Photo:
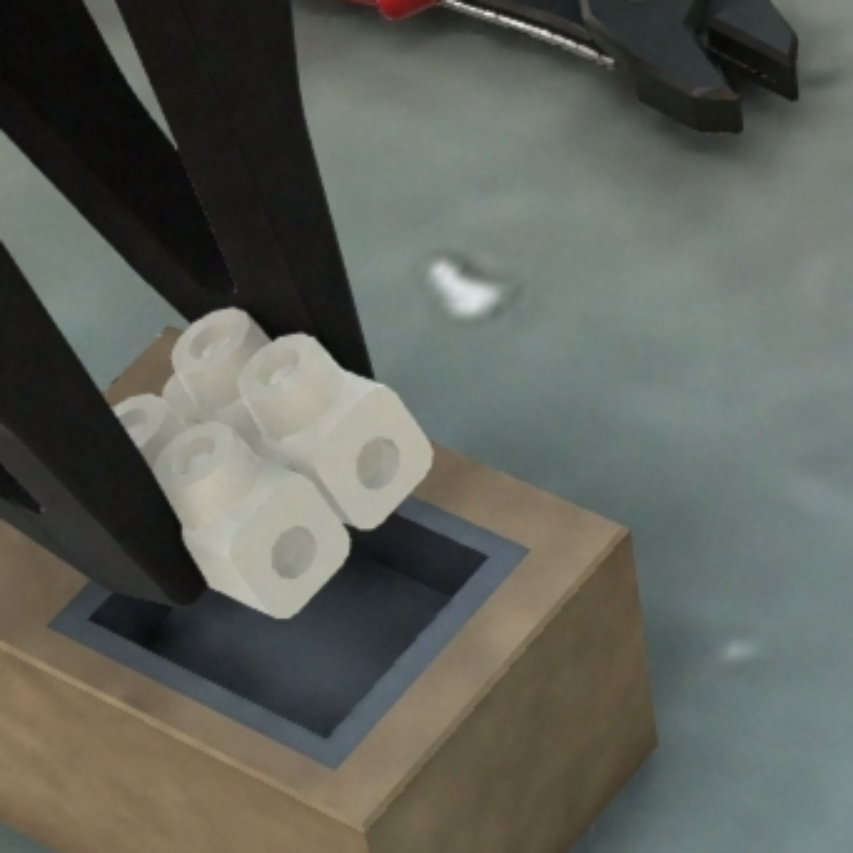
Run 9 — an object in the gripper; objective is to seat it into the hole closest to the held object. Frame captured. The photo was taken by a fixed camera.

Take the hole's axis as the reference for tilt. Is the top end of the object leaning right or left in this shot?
Left.
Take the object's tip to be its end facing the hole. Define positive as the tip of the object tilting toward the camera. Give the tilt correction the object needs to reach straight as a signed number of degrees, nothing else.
-10
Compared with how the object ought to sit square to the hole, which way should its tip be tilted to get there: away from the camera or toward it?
Away from the camera
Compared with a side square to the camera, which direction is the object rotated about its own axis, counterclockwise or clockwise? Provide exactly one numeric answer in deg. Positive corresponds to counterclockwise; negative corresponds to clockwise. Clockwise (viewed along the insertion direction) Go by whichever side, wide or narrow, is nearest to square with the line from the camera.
18
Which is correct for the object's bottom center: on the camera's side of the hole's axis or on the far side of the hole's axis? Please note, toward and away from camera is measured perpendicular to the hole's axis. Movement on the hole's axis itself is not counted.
far side
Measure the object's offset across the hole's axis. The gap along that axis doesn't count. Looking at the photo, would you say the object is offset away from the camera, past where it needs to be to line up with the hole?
Yes
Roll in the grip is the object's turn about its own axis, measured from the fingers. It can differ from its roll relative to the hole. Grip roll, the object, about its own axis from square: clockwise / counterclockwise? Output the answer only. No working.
clockwise
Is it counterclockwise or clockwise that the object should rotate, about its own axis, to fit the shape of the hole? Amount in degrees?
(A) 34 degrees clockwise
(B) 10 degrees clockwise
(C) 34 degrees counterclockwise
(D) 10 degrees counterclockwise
D
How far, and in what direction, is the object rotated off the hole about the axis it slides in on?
10 degrees clockwise
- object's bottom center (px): (283, 509)
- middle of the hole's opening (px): (287, 588)
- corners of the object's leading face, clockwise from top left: (284, 398), (439, 460), (282, 628), (133, 557)
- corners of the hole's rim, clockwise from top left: (250, 447), (489, 556), (326, 739), (86, 619)
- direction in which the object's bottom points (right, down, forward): [0.50, 0.66, 0.56]
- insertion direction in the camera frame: [0.17, 0.66, 0.73]
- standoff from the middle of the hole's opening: 9 mm
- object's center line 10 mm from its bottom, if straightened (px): (266, 431)
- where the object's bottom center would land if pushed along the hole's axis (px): (298, 576)
